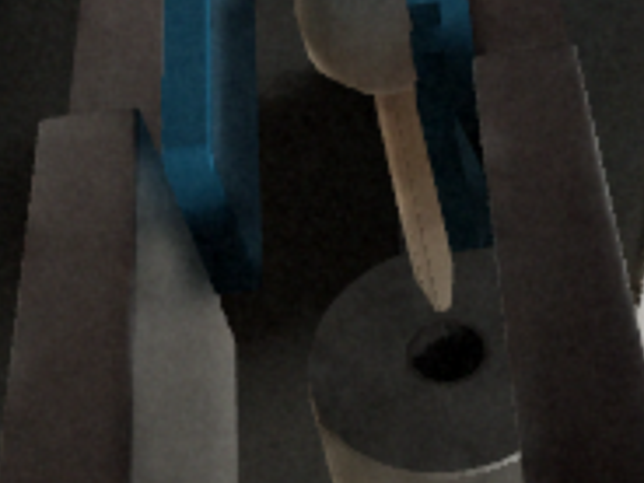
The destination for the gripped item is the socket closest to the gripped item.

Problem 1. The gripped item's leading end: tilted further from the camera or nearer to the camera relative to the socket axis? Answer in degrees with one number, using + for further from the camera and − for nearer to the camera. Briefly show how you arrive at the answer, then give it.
If it were straight, the gripped item would be seen about 39° from end-on
It's seen about 38° from end-on
Its back end leans 39 - 38 = 1° nearer to the camera, so its leading end points further from the camera
Answer: 1
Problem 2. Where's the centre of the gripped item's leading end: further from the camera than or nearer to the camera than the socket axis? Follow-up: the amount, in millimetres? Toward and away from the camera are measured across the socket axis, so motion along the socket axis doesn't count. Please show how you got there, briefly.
Leading end at [441, 306], socket at [448, 352]
Gap along the axis ≈ 4.7 mm
Pushed straight in, it lands at [447, 334]
Its miss has a component of 17.6 px further from the camera
Scale that way ≈ 7.62 px/mm
Offset = 17.6 / 7.62 = 2.3 mm
Answer: 2.3 mm further
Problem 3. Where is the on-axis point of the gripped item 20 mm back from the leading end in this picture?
[413, 179]
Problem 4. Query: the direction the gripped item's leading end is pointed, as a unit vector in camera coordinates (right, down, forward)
[0.13, 0.71, 0.69]
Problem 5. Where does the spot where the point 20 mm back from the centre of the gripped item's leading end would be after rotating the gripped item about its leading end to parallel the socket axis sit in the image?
[416, 175]
